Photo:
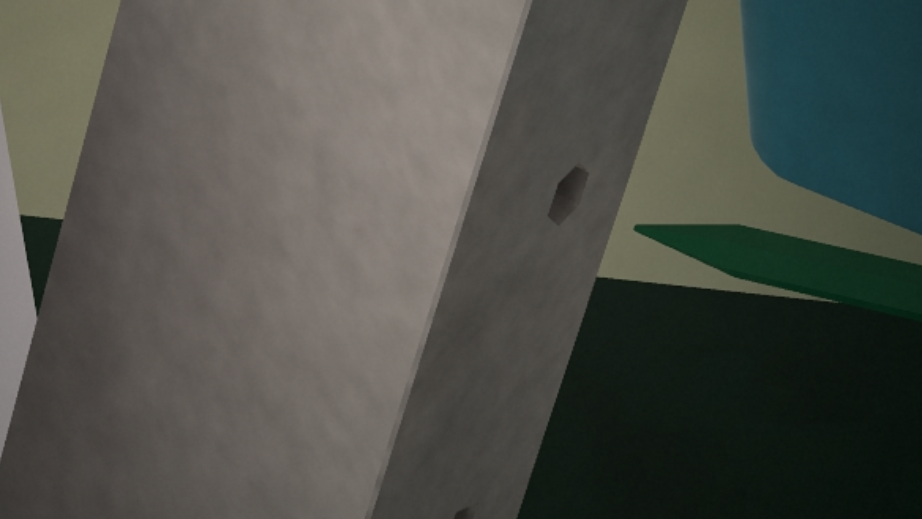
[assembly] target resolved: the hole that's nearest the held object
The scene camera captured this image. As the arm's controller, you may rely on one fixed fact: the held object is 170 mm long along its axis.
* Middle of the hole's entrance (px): (568, 194)
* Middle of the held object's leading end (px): (635, 227)
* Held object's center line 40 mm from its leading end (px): (883, 284)
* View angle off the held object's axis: 53.5°
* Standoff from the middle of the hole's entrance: 9.6 mm
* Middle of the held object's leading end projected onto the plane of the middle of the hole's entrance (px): (576, 198)
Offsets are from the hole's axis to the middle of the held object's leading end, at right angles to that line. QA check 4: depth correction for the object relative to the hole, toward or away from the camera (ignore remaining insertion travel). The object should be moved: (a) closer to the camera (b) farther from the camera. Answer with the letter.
a
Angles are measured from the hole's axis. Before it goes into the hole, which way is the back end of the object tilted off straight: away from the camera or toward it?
The back end is tilted 15.9° toward the camera.
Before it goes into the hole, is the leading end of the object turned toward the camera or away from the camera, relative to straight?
away
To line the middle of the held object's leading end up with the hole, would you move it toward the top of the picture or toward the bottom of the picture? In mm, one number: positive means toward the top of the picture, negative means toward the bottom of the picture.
0.0
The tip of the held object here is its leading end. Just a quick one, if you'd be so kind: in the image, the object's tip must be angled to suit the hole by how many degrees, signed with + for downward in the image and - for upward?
-10.9°
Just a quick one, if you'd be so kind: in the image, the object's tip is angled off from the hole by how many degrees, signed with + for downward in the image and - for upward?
+10.9°
